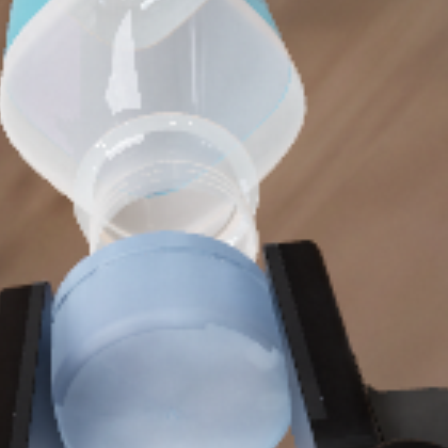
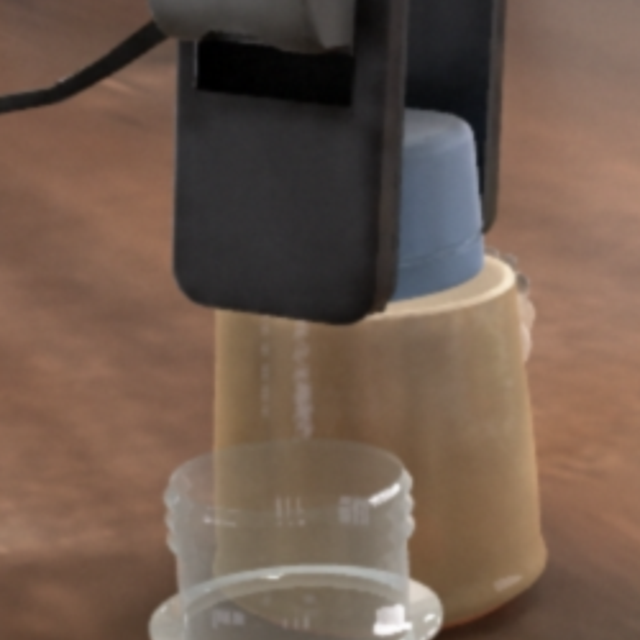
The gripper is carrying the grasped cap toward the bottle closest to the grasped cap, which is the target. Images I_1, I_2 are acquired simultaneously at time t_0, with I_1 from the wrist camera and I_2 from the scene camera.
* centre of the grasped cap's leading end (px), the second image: [339, 277]
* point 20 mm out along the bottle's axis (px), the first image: [187, 342]
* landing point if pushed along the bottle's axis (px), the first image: [152, 224]
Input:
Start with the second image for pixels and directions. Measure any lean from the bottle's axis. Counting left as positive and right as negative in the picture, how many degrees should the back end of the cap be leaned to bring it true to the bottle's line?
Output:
-1.8°
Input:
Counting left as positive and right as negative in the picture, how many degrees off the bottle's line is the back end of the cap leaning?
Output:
1.8°
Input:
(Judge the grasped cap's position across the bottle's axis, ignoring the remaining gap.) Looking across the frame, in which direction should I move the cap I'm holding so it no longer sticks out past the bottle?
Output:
To the left.
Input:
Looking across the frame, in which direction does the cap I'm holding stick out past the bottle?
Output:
To the right.
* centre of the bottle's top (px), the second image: [287, 478]
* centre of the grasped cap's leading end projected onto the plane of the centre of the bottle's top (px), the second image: [350, 474]
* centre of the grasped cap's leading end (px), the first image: [163, 320]
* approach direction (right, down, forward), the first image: [-0.03, -0.41, 0.91]
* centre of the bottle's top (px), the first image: [174, 254]
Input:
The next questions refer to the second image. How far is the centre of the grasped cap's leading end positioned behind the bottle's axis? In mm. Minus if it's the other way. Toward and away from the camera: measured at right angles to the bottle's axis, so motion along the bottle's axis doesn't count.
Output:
0.0
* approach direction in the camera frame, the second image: [0.03, 0.95, 0.31]
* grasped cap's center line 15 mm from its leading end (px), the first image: [173, 407]
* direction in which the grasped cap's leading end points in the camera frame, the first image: [-0.03, -0.44, 0.90]
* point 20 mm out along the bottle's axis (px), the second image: [276, 299]
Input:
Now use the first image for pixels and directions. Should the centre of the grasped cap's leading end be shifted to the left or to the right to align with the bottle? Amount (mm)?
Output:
right, 2.9 mm
